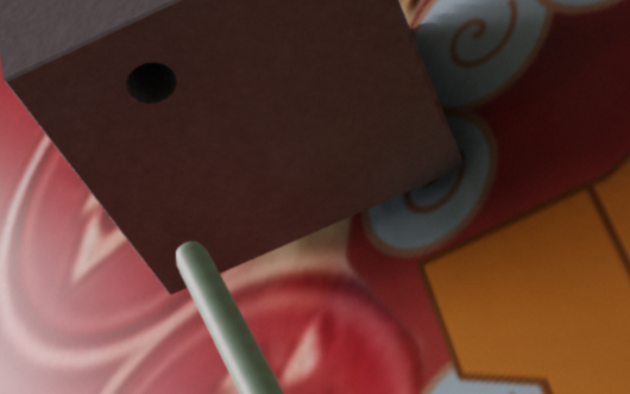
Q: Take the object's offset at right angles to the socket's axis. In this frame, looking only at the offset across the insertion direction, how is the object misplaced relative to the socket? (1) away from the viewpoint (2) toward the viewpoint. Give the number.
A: 2

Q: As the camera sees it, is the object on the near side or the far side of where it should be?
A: the near side

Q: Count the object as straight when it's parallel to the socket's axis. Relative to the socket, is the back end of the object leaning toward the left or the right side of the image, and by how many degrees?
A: Toward the right side, 10 degrees
